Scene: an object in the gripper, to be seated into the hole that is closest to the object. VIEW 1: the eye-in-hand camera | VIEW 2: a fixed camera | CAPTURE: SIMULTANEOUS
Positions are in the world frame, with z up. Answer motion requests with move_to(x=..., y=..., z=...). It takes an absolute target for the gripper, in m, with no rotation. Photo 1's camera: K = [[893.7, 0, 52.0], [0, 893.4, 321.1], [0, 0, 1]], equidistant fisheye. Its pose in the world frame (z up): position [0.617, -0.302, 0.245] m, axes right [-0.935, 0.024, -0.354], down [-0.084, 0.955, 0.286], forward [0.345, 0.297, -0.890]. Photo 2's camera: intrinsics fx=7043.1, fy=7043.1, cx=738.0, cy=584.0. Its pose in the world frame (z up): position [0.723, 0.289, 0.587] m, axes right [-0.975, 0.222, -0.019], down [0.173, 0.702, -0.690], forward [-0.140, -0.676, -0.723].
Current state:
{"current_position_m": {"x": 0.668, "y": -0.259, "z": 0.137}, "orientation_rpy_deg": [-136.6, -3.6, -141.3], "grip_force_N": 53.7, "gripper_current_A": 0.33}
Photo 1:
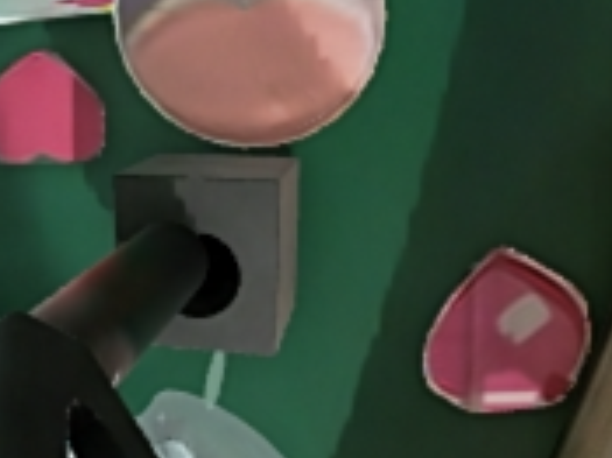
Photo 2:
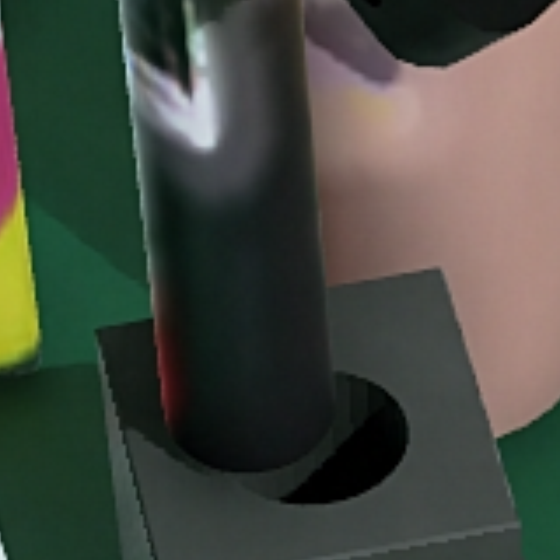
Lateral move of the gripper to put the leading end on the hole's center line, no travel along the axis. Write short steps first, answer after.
Now at {"x": 0.668, "y": -0.259, "z": 0.137}
Move by {"x": -0.006, "y": 0.004, "z": 0.000}
x: 0.668 - 0.006 = 0.662
y: -0.259 + 0.004 = -0.255
z: 0.137 + 0.000 = 0.137
So: move_to(x=0.662, y=-0.255, z=0.137)
